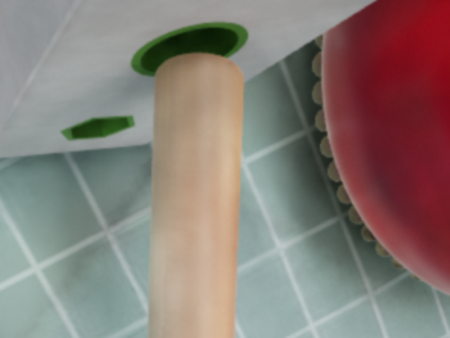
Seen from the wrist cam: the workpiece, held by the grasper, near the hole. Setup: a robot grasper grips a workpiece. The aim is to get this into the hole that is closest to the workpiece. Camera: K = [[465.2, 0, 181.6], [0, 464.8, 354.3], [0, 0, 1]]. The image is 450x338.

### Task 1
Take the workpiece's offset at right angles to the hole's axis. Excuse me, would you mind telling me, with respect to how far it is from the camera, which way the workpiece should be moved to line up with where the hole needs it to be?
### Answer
Nearer the camera
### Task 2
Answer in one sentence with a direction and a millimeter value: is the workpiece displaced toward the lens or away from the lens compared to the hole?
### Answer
It is displaced 1.7 mm away from the lens.
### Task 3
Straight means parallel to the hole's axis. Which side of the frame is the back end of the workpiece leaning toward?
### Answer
Left
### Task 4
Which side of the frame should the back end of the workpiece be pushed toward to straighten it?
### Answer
Right
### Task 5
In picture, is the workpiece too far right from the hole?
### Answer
Yes
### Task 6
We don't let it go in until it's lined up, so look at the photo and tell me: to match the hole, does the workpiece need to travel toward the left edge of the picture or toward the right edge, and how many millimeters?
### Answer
Toward the left edge, 2.0 mm
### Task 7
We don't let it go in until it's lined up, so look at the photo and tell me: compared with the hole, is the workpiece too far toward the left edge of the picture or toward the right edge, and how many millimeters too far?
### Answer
Toward the right edge, 2.0 mm
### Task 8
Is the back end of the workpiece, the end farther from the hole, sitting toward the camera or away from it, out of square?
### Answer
Toward the camera
